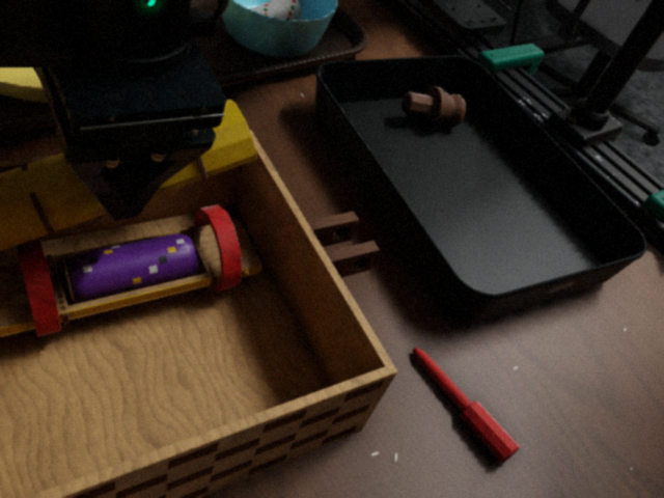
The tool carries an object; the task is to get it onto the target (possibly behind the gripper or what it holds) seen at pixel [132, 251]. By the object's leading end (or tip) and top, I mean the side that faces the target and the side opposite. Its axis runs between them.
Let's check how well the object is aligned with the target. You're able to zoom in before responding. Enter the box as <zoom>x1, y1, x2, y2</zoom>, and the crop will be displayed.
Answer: <zoom>0, 0, 410, 410</zoom>
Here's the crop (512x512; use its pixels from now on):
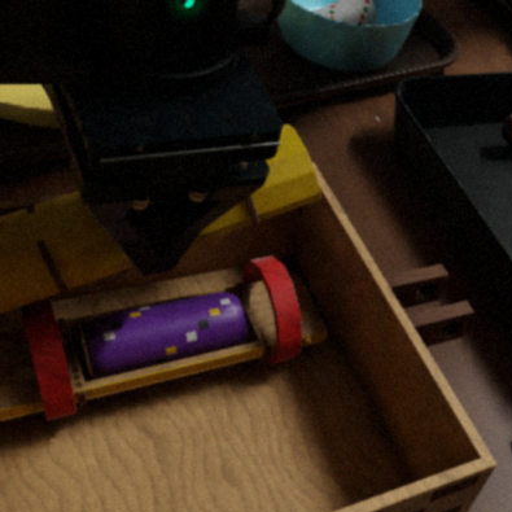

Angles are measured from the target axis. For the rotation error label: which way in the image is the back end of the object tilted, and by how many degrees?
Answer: Left, 13°

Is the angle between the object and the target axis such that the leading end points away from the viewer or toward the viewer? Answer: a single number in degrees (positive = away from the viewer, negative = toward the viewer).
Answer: 8

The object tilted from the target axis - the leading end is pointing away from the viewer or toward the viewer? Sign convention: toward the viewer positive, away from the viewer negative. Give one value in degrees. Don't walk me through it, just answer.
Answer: -8

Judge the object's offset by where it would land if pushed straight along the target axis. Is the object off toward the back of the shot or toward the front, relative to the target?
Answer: Toward the back

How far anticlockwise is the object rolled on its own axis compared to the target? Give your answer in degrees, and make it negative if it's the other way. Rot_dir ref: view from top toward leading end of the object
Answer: 1

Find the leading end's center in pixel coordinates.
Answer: (149, 221)

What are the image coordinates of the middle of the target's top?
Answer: (165, 314)

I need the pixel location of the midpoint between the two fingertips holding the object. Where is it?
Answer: (143, 232)

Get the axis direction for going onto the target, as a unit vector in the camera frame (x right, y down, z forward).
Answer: [-0.23, 0.65, 0.72]

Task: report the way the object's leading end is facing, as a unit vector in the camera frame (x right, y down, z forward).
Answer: [-0.05, 0.51, 0.86]

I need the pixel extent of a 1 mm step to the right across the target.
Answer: 2.3

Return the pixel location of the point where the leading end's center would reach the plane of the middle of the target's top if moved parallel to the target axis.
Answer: (150, 270)
